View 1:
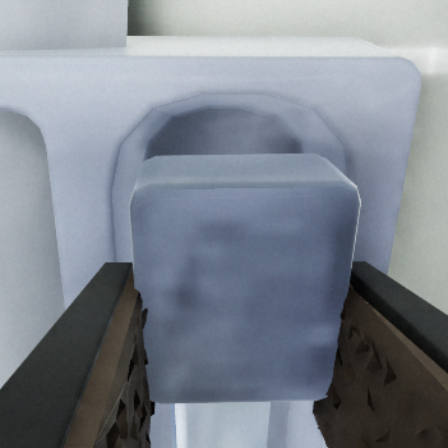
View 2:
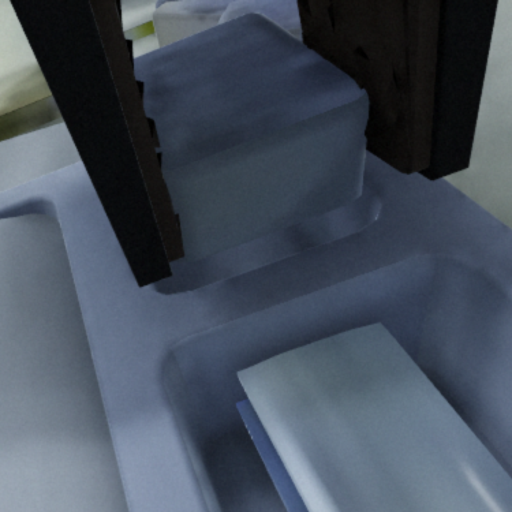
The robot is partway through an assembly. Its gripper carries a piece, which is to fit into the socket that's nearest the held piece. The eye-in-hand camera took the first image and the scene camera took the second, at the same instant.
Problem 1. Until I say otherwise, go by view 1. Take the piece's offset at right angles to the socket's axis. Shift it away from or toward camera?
Toward
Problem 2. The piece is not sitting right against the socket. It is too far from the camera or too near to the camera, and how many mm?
Too far from the camera, by 1.6 mm.
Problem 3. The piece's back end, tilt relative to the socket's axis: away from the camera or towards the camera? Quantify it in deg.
3° away
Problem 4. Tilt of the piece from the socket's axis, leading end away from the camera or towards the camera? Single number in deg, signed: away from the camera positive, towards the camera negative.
-3
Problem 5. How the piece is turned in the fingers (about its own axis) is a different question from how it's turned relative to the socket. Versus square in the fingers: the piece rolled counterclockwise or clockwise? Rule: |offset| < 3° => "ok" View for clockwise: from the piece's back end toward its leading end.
ok
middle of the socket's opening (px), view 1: x=229, y=239
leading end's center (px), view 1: x=231, y=255
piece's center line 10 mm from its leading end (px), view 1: x=237, y=283
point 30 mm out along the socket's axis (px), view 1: x=249, y=326
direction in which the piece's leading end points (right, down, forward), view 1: [-0.02, -0.48, 0.88]
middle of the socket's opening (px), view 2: x=225, y=190
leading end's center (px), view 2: x=226, y=178
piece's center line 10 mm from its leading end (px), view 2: x=219, y=124
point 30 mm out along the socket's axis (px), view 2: x=193, y=4
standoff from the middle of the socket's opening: 3.5 mm
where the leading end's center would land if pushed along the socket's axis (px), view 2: x=229, y=195
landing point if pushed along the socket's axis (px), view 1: x=230, y=248
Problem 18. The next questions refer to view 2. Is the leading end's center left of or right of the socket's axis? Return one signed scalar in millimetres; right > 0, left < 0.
0.5
